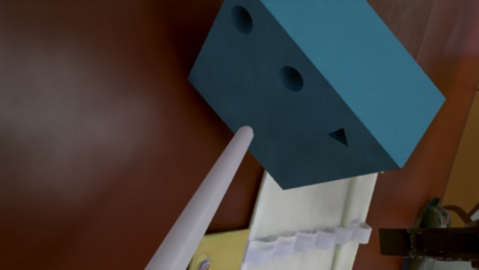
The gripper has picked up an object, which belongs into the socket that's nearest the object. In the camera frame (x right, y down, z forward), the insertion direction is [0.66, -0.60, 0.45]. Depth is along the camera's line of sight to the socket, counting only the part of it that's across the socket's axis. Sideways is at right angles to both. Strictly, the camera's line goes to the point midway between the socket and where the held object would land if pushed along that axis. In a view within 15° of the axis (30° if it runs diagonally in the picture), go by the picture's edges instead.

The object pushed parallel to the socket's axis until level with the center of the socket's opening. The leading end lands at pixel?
(293, 88)

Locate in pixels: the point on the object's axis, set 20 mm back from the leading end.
(214, 187)

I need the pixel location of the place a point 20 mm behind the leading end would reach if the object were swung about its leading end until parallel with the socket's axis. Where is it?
(195, 177)

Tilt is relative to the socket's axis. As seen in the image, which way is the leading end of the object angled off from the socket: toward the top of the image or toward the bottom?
top

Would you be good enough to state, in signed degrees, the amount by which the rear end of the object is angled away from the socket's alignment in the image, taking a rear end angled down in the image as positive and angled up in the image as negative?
+14°

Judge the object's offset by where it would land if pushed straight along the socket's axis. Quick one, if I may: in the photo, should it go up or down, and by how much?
Up, 2.6 mm

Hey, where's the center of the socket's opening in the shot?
(291, 79)

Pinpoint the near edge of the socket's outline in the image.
(298, 72)

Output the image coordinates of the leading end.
(248, 129)

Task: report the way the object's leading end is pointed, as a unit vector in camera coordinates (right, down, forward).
[0.43, -0.71, 0.56]

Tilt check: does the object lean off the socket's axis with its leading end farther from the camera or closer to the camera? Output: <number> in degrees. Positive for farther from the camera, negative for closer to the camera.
+9

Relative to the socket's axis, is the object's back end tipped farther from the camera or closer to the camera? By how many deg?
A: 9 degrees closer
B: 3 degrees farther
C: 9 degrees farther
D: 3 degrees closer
A

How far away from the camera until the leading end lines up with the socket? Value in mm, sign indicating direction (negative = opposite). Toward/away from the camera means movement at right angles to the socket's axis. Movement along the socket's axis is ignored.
-1.9

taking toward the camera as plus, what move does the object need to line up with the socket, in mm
+1.9 mm

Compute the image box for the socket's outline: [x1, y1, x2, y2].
[279, 65, 303, 91]

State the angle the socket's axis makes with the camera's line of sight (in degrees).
49

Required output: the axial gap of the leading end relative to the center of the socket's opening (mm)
21.6
